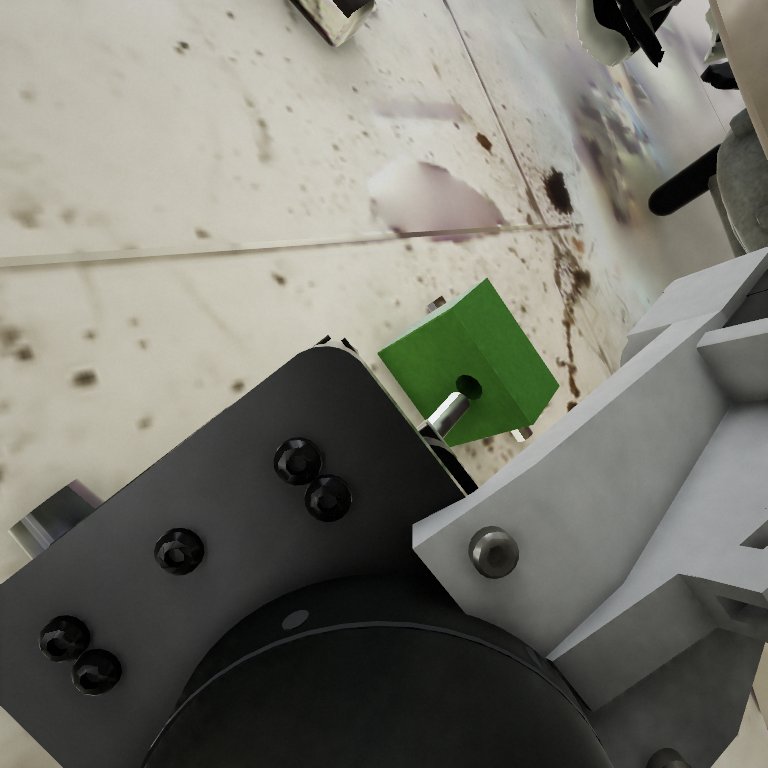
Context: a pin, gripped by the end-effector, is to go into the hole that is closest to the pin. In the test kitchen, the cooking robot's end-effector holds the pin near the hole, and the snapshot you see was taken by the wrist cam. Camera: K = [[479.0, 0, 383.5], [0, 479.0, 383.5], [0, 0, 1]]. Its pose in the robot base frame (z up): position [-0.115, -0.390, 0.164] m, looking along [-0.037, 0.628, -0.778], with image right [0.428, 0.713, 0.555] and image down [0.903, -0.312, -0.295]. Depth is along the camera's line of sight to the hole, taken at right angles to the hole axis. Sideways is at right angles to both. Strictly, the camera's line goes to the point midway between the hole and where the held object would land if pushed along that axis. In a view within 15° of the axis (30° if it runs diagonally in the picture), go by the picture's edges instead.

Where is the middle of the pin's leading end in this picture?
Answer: (460, 401)

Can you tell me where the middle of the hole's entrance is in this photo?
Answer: (468, 387)

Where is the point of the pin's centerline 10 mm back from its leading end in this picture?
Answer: (447, 415)

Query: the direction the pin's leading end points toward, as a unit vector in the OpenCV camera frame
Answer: [0.60, -0.56, 0.57]

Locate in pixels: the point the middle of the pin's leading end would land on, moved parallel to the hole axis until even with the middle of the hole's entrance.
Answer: (461, 399)

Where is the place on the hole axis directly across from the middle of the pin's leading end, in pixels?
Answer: (467, 389)

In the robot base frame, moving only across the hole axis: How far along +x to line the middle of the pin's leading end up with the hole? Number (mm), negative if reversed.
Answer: -3.3

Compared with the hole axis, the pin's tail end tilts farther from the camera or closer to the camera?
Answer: farther

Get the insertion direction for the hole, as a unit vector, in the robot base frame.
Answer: [-0.25, 0.97, 0.00]

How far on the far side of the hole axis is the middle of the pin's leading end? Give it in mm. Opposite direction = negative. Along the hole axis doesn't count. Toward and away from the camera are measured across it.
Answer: 7.7

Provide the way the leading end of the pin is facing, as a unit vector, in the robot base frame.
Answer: [-0.27, 0.96, 0.06]

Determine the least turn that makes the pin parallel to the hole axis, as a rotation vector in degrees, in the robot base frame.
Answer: [-3, -1, -1]
